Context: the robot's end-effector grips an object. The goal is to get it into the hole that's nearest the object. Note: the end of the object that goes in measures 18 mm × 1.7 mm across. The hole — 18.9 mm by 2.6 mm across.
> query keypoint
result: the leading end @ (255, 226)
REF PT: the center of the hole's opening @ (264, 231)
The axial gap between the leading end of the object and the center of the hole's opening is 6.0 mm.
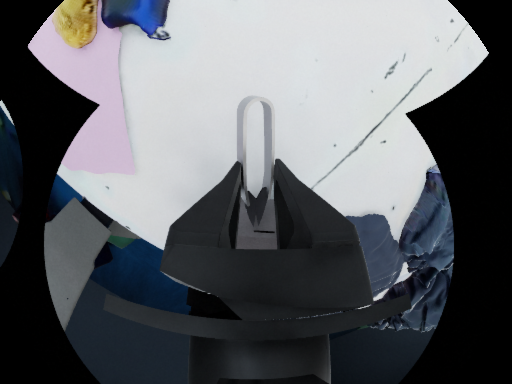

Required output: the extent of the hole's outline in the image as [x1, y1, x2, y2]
[253, 230, 274, 233]
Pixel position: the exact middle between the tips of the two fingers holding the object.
(257, 166)
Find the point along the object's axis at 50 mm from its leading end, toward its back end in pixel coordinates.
(256, 177)
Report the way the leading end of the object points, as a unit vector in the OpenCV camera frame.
[0.00, 0.80, 0.59]
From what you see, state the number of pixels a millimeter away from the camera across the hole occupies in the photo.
0.8
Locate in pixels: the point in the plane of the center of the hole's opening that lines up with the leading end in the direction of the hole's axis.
(255, 231)
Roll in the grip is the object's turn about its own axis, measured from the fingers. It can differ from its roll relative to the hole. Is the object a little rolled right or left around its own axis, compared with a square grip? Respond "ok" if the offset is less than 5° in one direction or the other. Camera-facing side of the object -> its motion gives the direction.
Right
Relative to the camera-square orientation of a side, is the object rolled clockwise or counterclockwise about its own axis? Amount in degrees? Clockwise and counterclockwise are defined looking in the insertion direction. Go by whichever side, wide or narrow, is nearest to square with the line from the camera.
Counterclockwise, 21°
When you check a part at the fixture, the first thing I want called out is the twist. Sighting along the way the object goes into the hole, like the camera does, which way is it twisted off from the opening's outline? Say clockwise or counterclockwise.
counterclockwise
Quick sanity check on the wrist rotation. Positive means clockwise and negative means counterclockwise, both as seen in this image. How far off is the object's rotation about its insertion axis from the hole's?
-27°
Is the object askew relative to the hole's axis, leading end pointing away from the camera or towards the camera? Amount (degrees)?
Away, 3°
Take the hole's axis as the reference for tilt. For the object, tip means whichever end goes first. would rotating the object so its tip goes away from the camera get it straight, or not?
no
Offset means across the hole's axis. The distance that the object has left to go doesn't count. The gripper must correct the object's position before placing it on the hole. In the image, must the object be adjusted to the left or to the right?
To the right
